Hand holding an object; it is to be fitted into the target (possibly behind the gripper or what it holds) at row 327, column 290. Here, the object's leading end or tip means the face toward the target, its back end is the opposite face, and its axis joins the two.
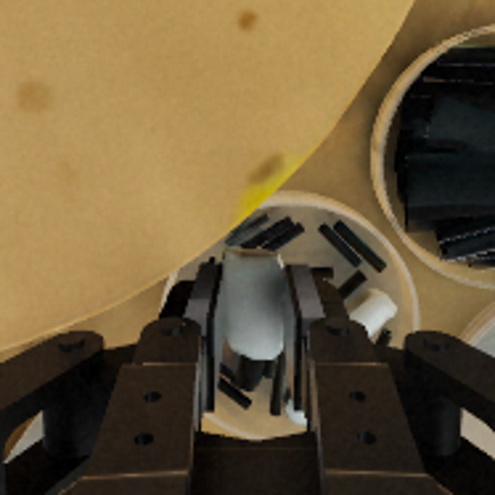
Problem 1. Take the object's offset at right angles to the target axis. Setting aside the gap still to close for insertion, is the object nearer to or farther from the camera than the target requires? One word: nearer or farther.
nearer

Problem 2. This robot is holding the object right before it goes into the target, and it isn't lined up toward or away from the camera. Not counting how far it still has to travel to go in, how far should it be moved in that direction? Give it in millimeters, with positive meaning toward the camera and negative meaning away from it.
-24.8 mm

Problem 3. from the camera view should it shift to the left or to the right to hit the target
to the right
